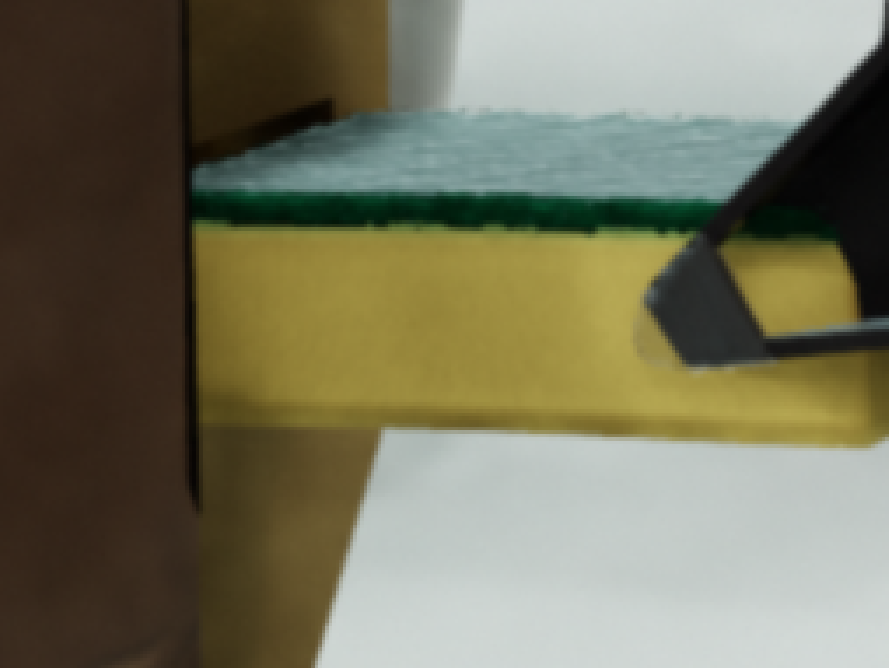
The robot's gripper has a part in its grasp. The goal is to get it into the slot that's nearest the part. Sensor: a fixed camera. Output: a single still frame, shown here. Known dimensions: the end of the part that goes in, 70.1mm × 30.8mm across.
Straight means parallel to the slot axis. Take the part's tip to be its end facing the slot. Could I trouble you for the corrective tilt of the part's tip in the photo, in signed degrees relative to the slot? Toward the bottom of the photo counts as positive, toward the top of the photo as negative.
-4°
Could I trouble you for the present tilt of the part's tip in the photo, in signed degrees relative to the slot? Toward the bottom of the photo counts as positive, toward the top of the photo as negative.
+4°
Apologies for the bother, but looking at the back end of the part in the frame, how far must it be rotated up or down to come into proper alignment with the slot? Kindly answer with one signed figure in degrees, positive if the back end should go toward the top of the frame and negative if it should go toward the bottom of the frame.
-4°
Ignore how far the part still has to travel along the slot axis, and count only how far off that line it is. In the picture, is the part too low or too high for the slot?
It's too high in the picture.
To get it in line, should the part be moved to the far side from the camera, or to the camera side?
To the camera side, 3.8 mm.
